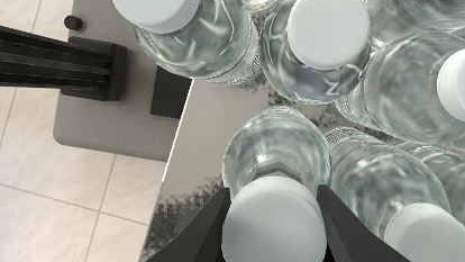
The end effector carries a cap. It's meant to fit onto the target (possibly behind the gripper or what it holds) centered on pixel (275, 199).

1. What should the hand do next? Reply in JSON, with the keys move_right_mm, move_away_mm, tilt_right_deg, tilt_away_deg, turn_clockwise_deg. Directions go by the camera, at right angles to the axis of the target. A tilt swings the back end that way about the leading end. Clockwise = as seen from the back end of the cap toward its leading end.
{"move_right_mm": -0.3, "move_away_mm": -1.5, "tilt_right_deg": 0, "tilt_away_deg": -2, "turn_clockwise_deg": 0}
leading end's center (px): (274, 222)
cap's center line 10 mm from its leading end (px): (274, 236)
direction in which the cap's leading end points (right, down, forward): [0.01, -0.04, 1.00]
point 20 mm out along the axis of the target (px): (274, 218)
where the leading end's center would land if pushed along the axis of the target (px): (276, 203)
